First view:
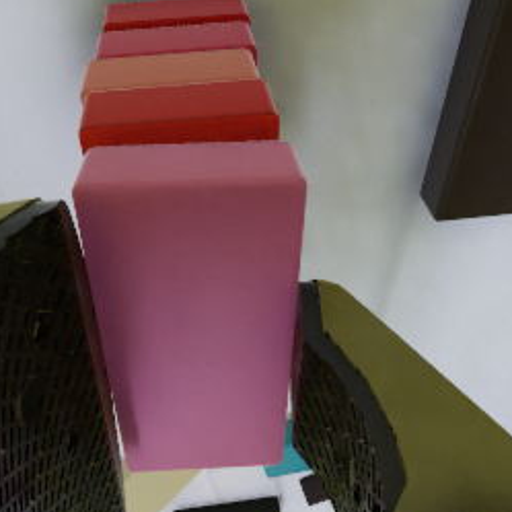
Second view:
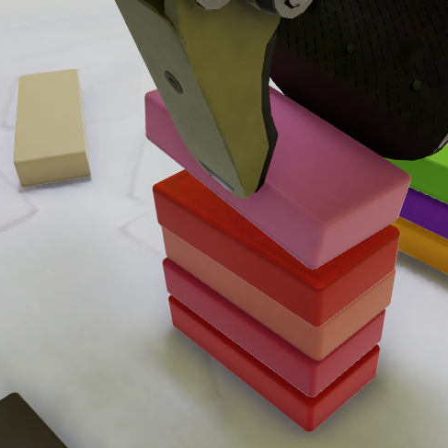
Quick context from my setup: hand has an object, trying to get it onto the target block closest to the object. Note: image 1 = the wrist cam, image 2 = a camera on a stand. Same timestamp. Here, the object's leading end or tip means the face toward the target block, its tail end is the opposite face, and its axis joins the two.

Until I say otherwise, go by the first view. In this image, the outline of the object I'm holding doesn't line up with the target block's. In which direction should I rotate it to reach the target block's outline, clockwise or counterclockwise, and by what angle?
Counterclockwise, 2°.

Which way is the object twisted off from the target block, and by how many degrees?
Clockwise, 2°

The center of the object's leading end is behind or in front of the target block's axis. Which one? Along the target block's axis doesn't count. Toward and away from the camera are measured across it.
Behind

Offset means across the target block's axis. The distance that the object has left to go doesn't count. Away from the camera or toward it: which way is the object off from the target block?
away

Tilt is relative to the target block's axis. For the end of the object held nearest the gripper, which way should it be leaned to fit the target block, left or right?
right

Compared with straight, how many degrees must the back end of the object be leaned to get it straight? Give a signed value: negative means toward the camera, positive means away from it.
+8°

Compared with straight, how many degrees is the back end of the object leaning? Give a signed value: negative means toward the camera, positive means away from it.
-8°

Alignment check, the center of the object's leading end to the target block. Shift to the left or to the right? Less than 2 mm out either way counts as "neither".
neither

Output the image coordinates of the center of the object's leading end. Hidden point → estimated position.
[198, 304]

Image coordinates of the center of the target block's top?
[194, 270]

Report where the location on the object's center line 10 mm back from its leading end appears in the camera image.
[199, 345]

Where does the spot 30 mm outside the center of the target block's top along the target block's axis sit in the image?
[207, 419]

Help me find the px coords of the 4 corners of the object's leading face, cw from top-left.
[84, 144], [293, 137], [274, 412], [132, 419]

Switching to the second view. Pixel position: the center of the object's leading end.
[265, 177]

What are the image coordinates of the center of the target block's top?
[268, 205]

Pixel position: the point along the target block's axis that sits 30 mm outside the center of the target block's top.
[265, 88]

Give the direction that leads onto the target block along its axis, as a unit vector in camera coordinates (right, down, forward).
[0.04, 0.73, 0.68]

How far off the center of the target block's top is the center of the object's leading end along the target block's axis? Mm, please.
8 mm

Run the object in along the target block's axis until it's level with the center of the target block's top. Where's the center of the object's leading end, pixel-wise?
[266, 204]

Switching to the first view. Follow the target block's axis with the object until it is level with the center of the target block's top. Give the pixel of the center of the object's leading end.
[195, 272]
